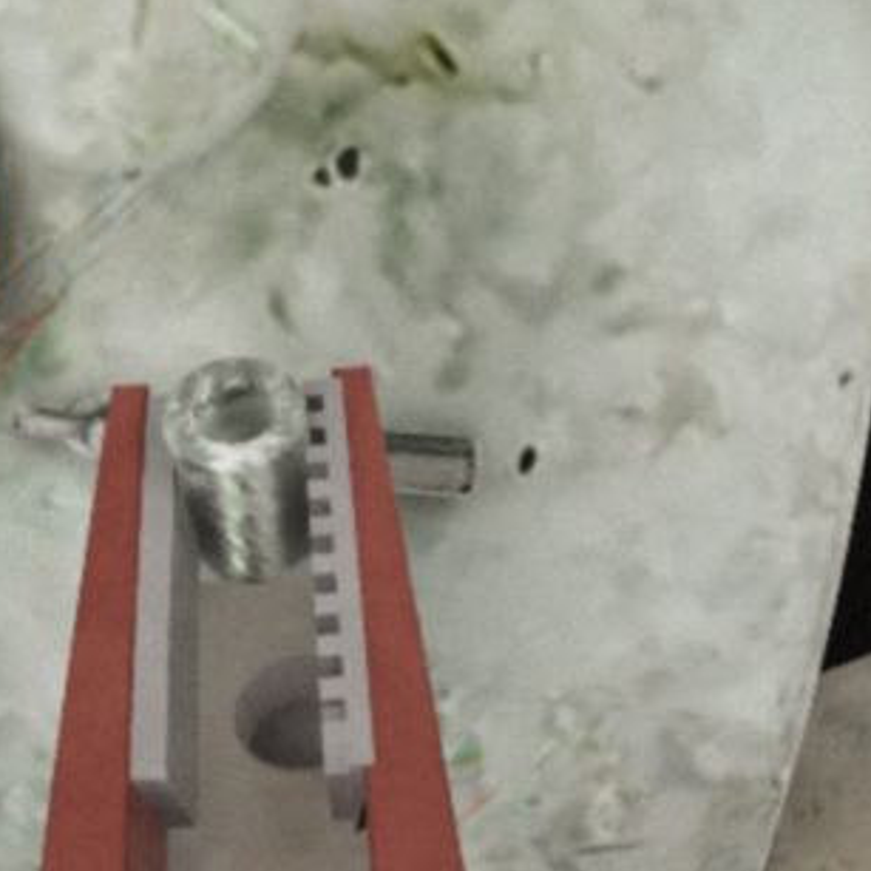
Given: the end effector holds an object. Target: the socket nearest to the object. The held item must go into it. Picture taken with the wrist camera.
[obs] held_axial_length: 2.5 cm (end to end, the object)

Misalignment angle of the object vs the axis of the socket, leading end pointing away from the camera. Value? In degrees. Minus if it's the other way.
+5

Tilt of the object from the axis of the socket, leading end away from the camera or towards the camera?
Away

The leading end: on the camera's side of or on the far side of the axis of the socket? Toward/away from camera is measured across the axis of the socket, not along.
Far side

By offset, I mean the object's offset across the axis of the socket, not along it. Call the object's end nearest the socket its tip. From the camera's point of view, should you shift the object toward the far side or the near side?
The near side

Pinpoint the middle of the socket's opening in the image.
(300, 714)

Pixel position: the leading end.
(259, 538)

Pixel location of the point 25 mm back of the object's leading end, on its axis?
(233, 412)

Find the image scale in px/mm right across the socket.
7.3

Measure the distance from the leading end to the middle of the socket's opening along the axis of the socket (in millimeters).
36.5 mm

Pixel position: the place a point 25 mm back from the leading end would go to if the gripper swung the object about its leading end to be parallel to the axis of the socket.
(229, 395)

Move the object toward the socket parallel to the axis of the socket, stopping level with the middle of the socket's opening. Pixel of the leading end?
(290, 675)
